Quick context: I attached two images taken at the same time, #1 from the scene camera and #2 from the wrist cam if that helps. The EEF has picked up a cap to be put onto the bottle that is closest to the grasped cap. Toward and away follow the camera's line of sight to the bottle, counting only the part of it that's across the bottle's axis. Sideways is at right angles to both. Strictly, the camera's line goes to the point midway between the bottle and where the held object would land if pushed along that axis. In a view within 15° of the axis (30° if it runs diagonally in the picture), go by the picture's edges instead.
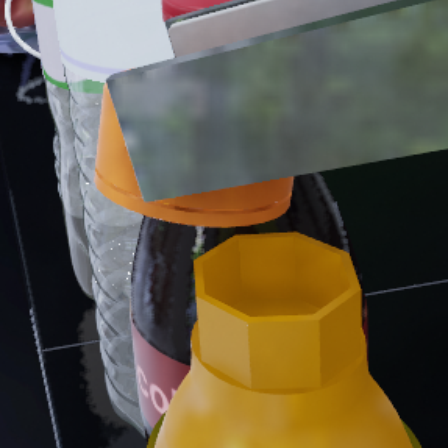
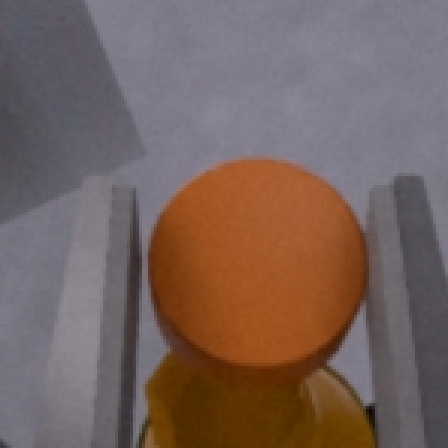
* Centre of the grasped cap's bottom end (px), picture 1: (190,190)
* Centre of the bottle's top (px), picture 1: (273,274)
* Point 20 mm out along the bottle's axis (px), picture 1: (268,164)
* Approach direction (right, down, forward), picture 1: [0.15, 0.91, 0.39]
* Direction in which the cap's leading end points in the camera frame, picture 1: [-0.06, 0.95, 0.29]
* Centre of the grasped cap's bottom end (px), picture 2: (254,291)
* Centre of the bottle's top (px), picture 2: (223,398)
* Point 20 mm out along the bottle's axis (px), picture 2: (202,355)
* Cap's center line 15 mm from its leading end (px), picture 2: (258,264)
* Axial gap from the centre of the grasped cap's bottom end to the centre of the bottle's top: 11.3 mm
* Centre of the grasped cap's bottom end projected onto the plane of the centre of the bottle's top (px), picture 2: (263,318)
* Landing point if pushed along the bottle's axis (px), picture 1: (195,247)
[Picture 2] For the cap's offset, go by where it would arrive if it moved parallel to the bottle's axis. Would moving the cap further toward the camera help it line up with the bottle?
Yes
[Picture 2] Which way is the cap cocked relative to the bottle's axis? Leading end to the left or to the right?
Left
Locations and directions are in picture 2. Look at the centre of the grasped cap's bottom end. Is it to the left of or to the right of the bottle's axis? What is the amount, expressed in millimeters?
Right, 11.1 mm
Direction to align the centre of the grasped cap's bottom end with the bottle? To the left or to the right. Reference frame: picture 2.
Left
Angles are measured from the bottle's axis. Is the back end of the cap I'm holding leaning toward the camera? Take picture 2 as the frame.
Yes.
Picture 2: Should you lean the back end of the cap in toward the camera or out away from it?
away
